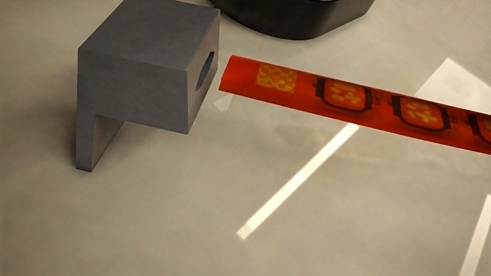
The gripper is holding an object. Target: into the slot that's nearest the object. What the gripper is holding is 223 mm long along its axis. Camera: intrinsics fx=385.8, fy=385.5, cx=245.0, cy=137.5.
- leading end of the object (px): (225, 70)
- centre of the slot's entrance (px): (205, 69)
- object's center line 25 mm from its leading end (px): (292, 86)
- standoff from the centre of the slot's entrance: 7.0 mm
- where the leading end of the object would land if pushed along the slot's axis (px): (206, 66)
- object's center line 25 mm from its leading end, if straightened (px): (293, 84)
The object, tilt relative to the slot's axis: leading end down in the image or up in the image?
up
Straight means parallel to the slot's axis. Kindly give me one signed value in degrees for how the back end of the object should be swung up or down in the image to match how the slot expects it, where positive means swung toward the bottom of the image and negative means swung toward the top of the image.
-1.8°
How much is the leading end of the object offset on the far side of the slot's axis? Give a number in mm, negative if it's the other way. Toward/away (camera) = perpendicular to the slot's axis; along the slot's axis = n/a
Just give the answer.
1.1
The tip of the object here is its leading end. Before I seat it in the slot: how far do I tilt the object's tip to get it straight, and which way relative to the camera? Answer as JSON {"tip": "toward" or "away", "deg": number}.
{"tip": "away", "deg": 2.5}
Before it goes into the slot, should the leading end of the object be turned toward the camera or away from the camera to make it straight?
away
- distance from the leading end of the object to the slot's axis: 1.6 mm
